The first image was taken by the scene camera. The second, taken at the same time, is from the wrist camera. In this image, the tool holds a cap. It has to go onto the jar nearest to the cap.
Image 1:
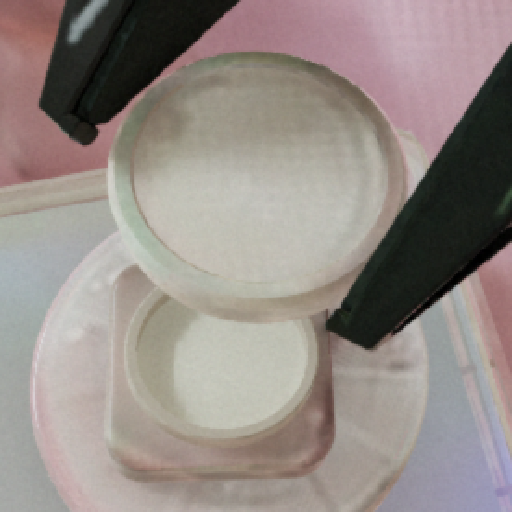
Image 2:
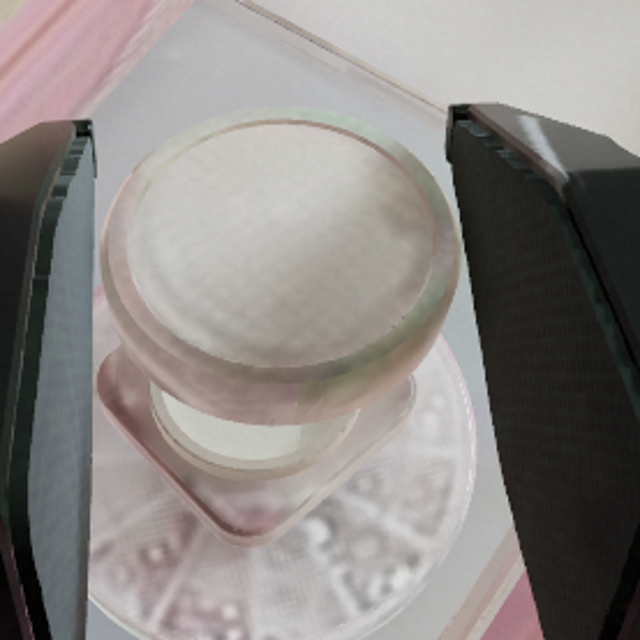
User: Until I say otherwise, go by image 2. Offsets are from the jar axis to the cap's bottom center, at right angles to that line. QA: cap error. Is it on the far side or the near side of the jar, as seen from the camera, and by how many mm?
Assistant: Near side, 6 mm
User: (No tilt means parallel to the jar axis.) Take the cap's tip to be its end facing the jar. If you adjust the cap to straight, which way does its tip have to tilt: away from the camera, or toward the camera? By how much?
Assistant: Away from the camera, 5.2 degrees
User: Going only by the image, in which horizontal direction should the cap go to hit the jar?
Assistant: Leftward
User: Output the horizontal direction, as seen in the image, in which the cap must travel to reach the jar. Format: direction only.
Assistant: left
